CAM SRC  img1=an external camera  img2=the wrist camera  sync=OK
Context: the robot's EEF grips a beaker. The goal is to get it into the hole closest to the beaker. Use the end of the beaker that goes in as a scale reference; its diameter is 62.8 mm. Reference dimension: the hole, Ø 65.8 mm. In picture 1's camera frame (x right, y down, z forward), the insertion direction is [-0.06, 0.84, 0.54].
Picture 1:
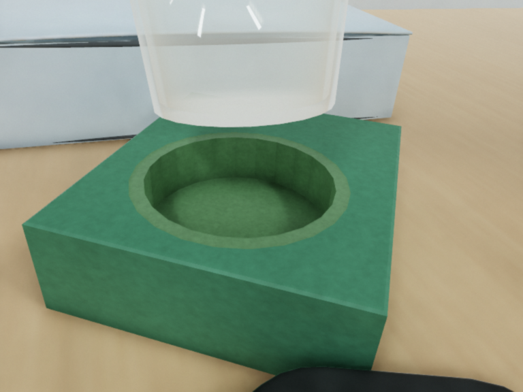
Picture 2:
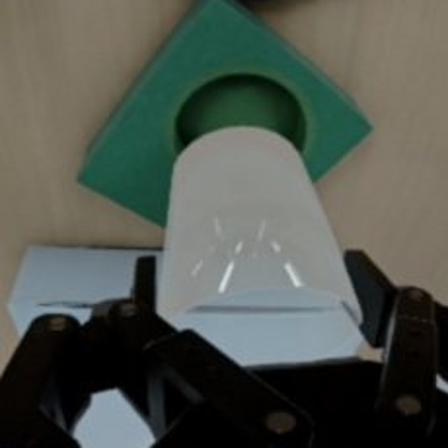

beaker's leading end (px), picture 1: [244, 102]
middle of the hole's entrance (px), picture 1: [240, 178]
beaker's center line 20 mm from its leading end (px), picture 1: [241, 39]
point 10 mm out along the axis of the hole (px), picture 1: [241, 153]
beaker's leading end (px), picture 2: [237, 177]
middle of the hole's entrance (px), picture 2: [240, 135]
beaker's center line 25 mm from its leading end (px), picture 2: [244, 219]
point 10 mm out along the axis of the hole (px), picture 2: [243, 146]
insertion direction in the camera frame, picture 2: [0.00, -0.71, 0.71]
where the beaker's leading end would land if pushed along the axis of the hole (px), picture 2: [233, 150]
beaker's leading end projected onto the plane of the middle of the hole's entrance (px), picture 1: [242, 166]

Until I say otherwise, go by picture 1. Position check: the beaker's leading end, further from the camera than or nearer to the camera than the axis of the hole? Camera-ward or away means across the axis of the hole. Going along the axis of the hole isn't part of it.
further

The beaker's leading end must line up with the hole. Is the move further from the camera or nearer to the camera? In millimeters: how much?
nearer, 8.9 mm

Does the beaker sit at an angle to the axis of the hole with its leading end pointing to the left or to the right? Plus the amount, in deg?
right, 5°

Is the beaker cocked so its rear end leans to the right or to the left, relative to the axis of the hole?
left

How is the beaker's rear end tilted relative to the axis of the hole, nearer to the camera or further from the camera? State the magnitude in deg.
further, 9°

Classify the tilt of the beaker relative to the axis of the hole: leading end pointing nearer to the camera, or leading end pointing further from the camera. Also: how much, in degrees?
nearer, 9°
